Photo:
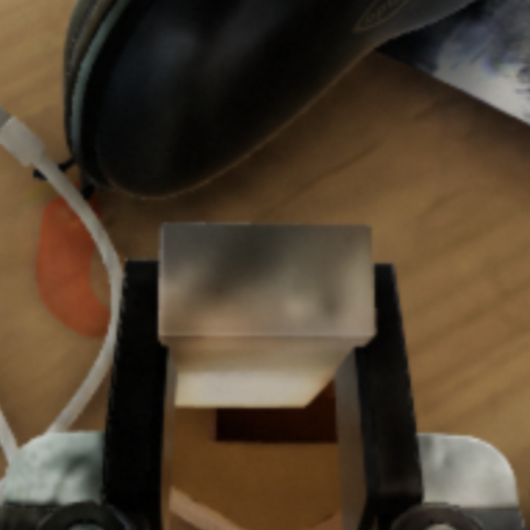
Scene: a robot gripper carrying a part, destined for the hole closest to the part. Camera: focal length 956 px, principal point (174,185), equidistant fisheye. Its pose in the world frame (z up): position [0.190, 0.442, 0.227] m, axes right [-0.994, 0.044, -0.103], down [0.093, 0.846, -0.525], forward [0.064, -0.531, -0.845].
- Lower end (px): (240,371)
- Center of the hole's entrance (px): (276,406)
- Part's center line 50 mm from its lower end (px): (255,320)
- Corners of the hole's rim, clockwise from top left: (212,369), (342,370), (343,443), (208,441)
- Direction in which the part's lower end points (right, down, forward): [0.02, 0.34, 0.94]
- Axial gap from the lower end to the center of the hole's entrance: 16.3 mm
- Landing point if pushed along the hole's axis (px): (243,398)

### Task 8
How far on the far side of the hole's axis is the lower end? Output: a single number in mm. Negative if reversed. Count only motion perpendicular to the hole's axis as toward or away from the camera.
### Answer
2.5

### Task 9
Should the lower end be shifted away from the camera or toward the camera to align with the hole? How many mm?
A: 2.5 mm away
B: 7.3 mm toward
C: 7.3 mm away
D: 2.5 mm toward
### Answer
D

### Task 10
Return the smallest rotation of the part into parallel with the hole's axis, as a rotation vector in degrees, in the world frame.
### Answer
[12, 4, 0]

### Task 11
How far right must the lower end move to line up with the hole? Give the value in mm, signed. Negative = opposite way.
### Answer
6.9

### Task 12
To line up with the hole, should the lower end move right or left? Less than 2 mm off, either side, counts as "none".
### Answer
Right

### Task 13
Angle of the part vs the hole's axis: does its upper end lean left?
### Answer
No

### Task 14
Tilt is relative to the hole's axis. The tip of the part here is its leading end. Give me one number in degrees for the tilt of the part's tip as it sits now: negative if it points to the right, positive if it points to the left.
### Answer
+4°

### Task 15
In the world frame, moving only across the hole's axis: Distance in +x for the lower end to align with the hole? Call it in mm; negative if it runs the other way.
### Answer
-6.9

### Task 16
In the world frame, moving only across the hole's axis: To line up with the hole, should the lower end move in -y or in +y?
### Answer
+y

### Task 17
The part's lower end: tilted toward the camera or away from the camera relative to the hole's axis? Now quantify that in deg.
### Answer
Away, 12°

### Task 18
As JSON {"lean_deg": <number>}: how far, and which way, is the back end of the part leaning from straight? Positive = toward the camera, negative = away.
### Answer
{"lean_deg": 12}

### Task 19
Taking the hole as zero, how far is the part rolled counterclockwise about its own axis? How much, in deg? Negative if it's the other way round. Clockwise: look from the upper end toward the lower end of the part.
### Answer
2

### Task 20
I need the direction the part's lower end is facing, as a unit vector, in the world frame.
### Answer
[0.07, -0.22, -0.97]
